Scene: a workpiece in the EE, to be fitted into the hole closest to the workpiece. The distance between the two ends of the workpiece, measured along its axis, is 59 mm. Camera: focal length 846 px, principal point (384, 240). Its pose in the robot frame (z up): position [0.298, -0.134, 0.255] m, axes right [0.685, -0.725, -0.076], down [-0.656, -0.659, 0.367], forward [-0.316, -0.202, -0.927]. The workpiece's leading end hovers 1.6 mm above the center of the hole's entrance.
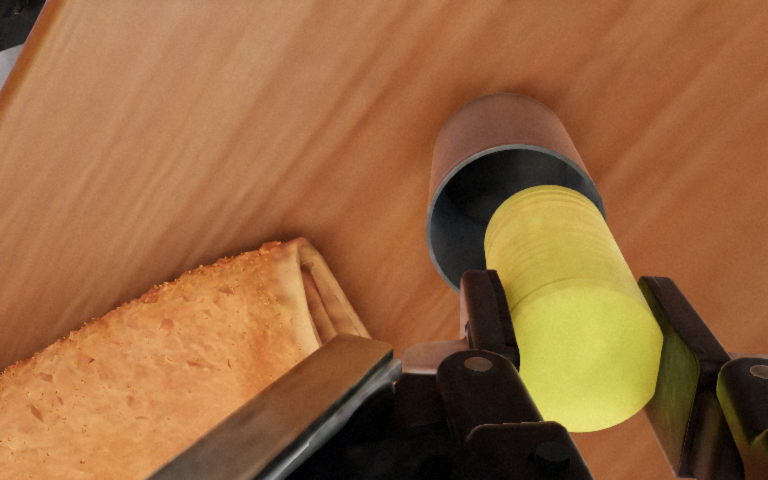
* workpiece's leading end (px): (545, 242)
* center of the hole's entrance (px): (515, 231)
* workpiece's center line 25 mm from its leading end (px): (558, 284)
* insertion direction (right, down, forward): [0.08, -0.37, 0.93]
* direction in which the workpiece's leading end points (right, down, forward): [0.07, -0.36, 0.93]
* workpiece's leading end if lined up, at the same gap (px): (515, 233)
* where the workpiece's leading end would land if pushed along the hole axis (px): (544, 240)

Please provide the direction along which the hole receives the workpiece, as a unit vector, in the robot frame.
[0.00, 0.00, -1.00]

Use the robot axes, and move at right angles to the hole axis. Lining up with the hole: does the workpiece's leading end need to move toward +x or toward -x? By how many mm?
-x, 3 mm

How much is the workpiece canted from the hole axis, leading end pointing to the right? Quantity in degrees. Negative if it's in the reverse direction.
-1

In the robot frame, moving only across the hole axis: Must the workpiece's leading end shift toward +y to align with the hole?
yes

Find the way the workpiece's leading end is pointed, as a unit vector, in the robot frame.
[-0.01, 0.00, -1.00]

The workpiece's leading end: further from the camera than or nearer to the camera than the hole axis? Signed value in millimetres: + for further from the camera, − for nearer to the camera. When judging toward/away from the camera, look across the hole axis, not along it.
4

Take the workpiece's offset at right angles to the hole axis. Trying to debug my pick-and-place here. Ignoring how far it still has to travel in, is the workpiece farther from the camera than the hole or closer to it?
Farther
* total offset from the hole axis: 8 mm
